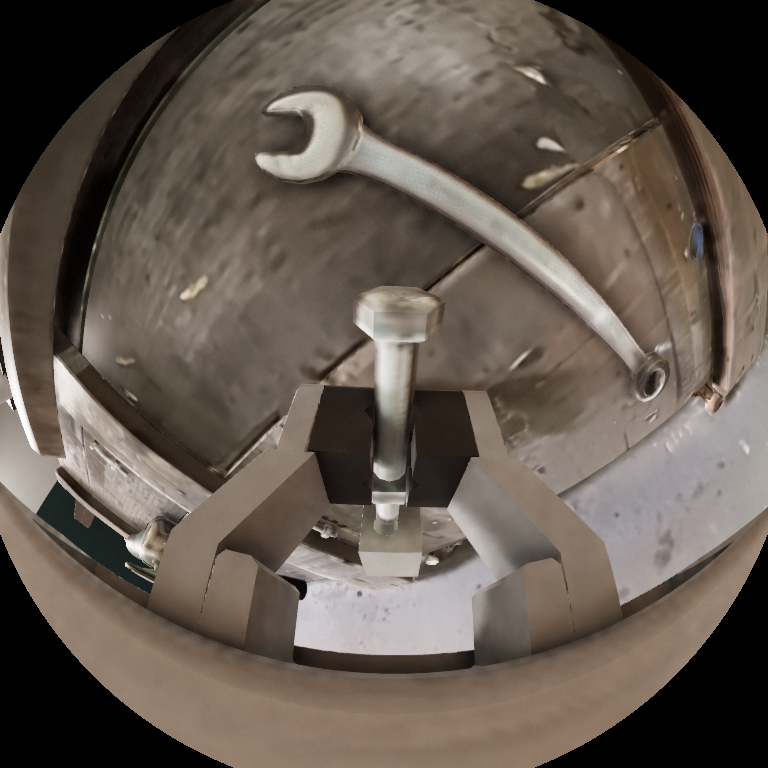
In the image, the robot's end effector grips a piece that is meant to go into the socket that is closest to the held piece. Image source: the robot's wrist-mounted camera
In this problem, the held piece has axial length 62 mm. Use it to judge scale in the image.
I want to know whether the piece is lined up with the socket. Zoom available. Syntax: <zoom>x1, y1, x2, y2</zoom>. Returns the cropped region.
<zoom>330, 450, 440, 560</zoom>
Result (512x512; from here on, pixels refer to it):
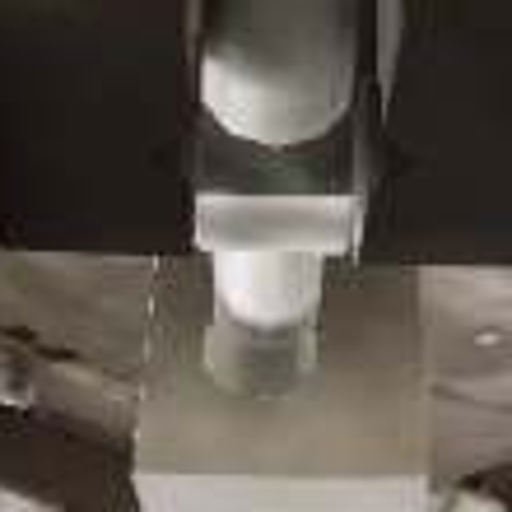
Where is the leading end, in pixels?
[265, 311]
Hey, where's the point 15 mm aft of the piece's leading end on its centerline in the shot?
[272, 174]
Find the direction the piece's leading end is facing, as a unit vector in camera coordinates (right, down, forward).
[-0.02, 0.83, 0.56]
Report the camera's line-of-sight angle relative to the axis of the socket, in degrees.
27
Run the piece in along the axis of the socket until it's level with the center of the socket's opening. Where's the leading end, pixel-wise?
[267, 337]
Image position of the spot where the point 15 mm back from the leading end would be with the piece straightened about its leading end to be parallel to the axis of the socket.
[254, 177]
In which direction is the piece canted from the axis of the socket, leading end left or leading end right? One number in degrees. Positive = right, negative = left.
-4
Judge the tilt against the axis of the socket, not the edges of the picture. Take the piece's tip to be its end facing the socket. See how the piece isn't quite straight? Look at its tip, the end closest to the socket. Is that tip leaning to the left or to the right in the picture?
Left
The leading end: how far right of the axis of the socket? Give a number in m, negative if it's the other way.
0.0005
